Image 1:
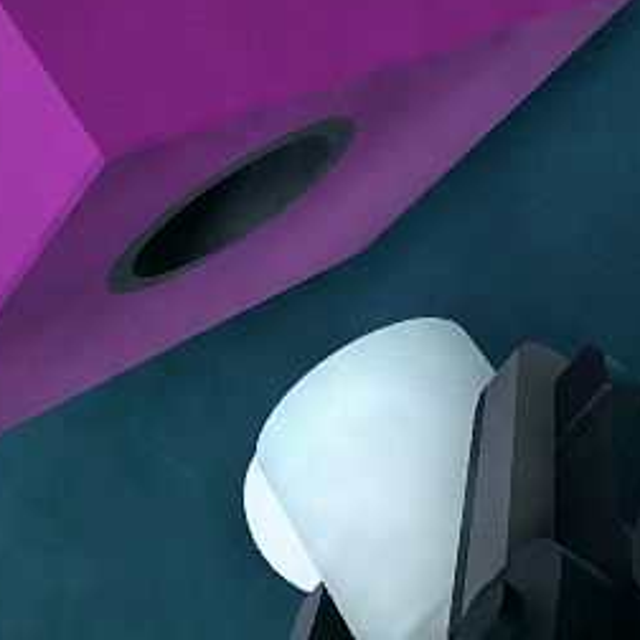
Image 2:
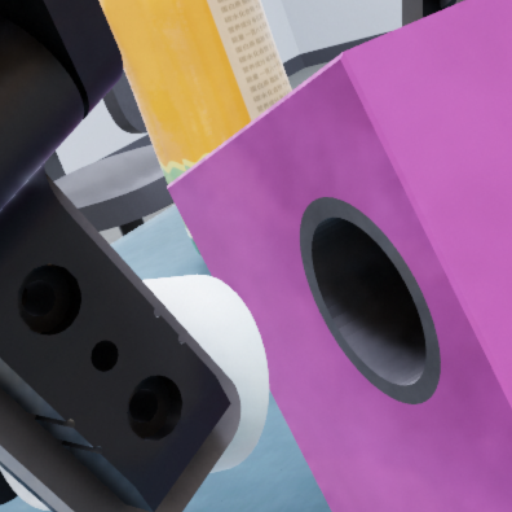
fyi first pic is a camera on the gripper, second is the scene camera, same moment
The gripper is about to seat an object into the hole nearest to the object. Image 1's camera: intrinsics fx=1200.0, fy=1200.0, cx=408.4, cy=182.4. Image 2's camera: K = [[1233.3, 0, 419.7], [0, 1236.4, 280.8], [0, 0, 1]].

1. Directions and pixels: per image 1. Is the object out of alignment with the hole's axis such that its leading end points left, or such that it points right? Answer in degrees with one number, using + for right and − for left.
1.2
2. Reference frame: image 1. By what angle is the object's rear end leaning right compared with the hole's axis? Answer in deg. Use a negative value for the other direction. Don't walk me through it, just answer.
-1.2
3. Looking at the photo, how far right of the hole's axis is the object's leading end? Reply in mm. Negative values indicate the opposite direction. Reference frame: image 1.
-0.4
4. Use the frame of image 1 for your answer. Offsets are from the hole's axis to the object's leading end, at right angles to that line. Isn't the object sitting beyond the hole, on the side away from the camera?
No
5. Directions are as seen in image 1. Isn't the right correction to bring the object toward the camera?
No
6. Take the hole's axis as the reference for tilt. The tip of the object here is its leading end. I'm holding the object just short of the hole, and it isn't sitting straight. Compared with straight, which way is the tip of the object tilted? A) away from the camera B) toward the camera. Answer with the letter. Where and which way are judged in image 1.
A
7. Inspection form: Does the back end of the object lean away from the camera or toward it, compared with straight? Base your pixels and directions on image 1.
The back end leans 24.4° toward the camera.
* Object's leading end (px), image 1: [366, 403]
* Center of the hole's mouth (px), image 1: [235, 207]
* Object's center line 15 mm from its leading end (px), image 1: [443, 521]
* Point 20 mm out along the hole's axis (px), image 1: [340, 359]
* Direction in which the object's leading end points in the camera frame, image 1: [-0.51, -0.65, 0.56]
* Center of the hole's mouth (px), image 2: [366, 302]
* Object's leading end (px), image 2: [208, 372]
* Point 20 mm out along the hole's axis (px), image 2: [246, 369]
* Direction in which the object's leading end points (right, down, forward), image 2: [0.70, -0.08, 0.71]
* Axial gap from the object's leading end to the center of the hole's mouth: 25.4 mm
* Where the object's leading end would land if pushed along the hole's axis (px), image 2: [365, 287]
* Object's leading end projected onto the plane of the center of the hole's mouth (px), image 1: [229, 204]
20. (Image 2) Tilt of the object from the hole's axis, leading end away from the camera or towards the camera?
Away
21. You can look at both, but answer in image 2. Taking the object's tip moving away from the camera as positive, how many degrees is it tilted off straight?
19.2°
